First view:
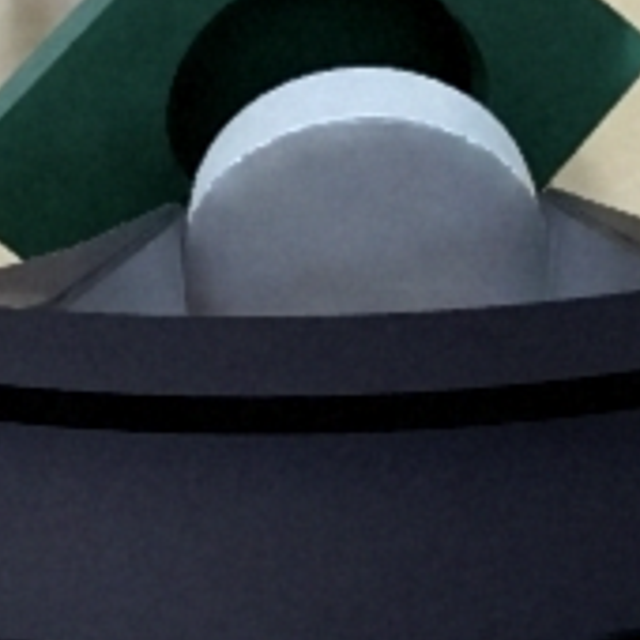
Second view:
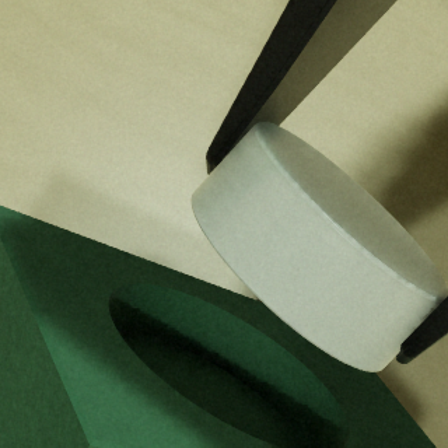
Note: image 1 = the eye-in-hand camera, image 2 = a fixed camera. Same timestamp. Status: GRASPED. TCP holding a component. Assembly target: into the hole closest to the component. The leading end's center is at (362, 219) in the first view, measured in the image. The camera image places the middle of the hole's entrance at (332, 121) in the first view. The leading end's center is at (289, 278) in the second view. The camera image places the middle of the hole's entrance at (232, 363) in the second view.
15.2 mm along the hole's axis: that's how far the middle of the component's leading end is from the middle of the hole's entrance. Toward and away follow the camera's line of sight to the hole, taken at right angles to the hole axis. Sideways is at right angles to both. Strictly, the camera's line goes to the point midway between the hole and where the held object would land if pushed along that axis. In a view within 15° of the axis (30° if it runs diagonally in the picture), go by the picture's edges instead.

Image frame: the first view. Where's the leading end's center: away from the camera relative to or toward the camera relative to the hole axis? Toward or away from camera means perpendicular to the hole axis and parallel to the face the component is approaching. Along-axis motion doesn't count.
Away
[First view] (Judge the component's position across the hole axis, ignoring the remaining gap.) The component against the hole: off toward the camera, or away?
away
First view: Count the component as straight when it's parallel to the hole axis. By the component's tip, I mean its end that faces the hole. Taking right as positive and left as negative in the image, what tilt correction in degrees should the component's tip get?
-10°
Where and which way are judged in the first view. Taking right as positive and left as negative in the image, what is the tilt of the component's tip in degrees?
10°
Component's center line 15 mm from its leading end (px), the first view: (366, 272)
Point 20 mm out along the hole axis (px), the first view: (360, 172)
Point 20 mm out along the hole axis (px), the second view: (294, 265)
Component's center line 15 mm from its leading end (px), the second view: (347, 215)
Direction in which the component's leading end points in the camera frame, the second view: [-0.66, 0.73, 0.18]
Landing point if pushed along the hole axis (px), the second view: (244, 350)
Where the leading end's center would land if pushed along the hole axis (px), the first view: (341, 177)
